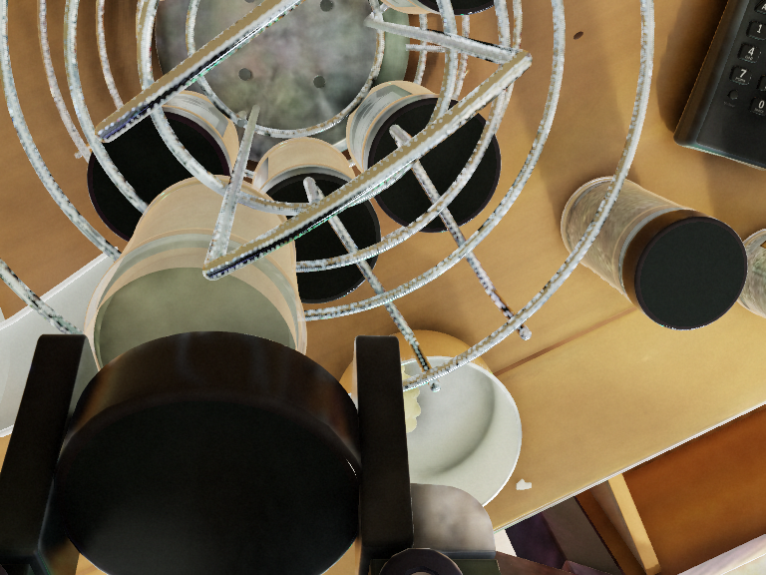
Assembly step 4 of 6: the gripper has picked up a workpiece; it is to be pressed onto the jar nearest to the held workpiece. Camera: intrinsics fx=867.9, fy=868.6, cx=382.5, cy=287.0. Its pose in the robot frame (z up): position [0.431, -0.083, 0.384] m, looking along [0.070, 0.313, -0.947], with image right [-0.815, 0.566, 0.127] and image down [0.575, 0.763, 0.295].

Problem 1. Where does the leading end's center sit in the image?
(220, 445)
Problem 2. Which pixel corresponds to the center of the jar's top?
(195, 346)
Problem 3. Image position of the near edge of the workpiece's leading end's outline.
(240, 331)
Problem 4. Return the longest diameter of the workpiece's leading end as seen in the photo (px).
292 px
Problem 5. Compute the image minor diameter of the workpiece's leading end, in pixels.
211 px
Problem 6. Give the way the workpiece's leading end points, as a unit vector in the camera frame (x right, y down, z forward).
[-0.06, -0.55, 0.83]
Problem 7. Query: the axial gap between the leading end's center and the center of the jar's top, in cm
4.03 cm
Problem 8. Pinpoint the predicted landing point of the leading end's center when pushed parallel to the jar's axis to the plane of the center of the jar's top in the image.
(230, 351)
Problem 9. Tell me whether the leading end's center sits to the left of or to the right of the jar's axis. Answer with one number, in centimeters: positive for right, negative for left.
0.69
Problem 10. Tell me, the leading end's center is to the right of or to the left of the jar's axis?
Right
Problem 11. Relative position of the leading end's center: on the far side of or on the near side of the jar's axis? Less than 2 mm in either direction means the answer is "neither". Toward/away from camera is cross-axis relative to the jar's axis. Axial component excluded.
neither
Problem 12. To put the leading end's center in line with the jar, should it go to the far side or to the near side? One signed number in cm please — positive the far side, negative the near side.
0.00
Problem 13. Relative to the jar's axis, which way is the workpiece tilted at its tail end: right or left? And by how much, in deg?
Left, 0.4°
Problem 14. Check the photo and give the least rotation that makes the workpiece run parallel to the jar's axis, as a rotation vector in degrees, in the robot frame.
[11, -12, 0]
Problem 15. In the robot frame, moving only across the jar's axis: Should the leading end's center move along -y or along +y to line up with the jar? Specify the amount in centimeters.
-y, 0.50 cm
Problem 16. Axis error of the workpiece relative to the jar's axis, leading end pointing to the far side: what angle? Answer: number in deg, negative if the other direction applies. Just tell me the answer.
-16.7
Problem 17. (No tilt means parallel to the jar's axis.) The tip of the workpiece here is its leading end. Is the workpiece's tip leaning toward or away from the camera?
It's leaning toward the camera.
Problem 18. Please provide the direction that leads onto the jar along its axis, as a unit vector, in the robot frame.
[0.00, 0.00, -1.00]
